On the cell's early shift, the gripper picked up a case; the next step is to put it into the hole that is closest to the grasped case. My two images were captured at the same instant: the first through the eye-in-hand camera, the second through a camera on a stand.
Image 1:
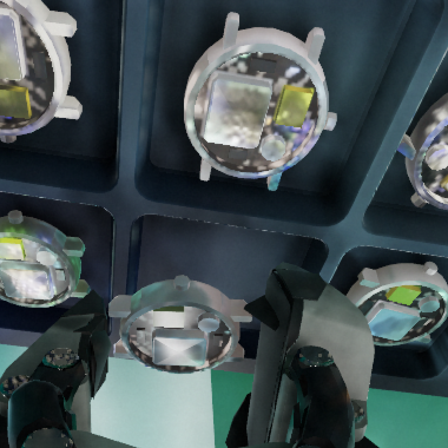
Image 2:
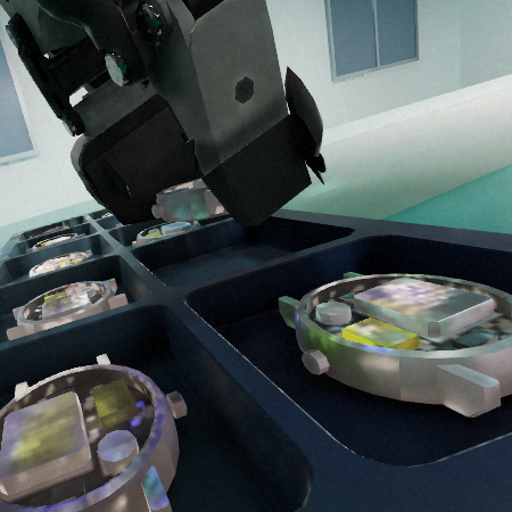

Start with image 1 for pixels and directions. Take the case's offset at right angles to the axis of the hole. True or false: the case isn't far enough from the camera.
True
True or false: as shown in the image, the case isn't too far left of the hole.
False
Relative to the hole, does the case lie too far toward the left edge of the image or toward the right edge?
It lies too far toward the left edge.
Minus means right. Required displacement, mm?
-12 mm
